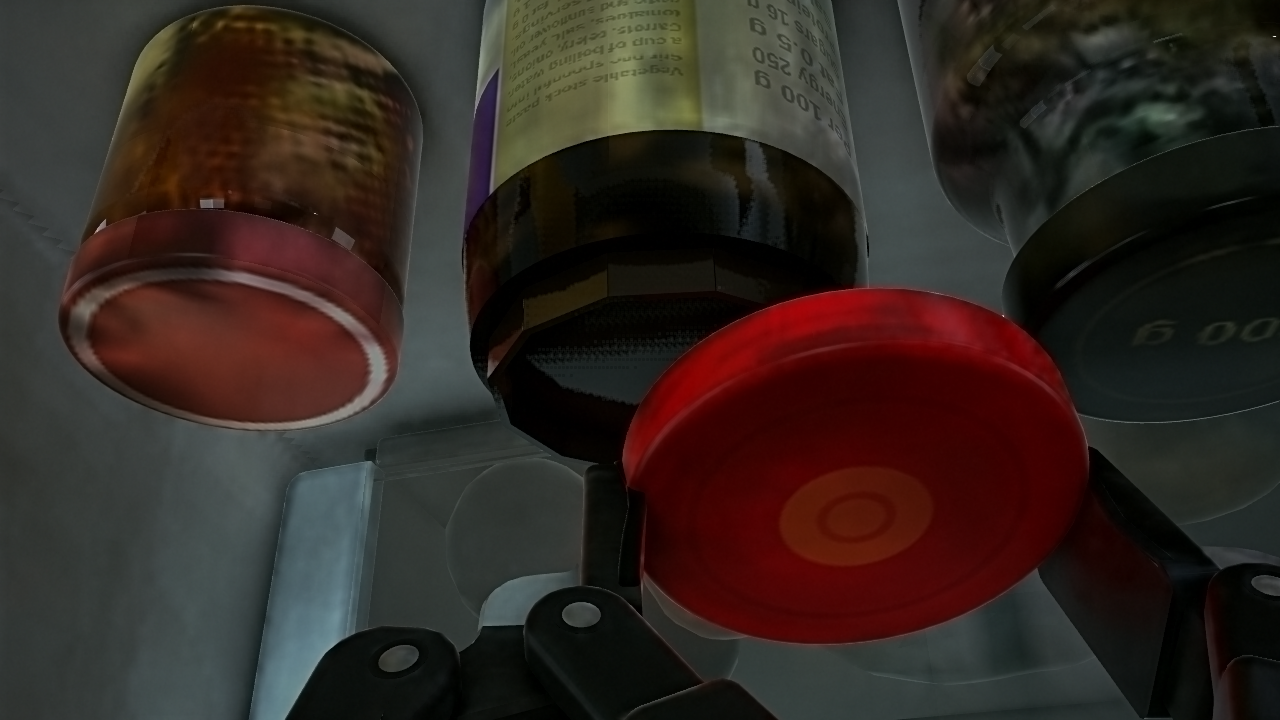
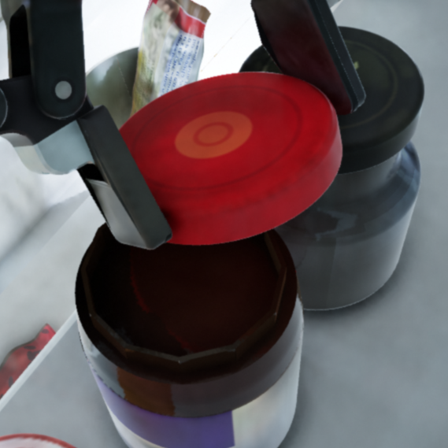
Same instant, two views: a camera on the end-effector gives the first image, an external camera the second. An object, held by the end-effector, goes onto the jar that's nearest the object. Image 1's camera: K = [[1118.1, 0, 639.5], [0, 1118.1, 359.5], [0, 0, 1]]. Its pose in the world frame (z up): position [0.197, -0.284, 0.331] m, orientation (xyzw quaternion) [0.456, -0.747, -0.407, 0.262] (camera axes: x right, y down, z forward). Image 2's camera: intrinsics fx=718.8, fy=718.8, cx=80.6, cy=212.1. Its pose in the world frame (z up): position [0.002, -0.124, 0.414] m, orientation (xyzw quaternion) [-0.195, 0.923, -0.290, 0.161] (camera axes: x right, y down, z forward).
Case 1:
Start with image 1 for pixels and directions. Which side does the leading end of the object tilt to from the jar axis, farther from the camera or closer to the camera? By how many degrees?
16° farther
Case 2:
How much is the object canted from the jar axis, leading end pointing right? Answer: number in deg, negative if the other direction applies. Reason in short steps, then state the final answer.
Leading end at (842,459)
10 mm back along its center line: (854,512)
If it were straight, that would be at (851,523)
The difference has a component of 3.2 px right
At about 7.28 px/mm, that's 3.2 / 7.28 = 0.4 mm
Its back end leans asin(0.4 / 10) = 2° that way, so its leading end points left
Final answer: -2
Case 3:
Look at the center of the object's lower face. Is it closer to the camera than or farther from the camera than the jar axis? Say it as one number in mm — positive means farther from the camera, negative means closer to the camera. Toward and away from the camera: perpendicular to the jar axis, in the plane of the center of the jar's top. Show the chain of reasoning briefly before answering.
Image 1: leading end at (842,459), jar at (668,395)
Image 2: leading end at (221,165), jar at (180,267)
Let g be the gap along the axis, d the offset away from image 1's camera, and s the offset to the right in image 1
s ≈ 25.4 mm
In image 1 it looks 10.3 mm out along the axis: 0.86 g + 0.5 d - 0.04 s = 10.3
In image 2 it looks 26.7 mm out along the axis: 0.54 g - 0.63 d + 0.55 s = 26.7
Solving: g = 16.6 mm, d = -6.0 mm
Final answer: -6.0
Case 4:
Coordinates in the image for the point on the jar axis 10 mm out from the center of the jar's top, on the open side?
(671,451)
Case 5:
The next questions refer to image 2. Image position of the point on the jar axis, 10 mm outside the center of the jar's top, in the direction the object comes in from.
(177,247)
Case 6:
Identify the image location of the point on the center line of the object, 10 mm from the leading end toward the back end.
(213,137)
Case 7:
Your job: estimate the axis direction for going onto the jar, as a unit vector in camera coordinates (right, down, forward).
[0.18, 0.60, 0.78]
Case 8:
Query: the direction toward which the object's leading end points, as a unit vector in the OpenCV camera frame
[0.33, 0.74, 0.59]
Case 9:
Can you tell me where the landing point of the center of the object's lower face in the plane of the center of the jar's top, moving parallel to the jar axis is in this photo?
(223,201)
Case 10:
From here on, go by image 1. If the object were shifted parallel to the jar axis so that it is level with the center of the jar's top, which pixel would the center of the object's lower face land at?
(830,362)
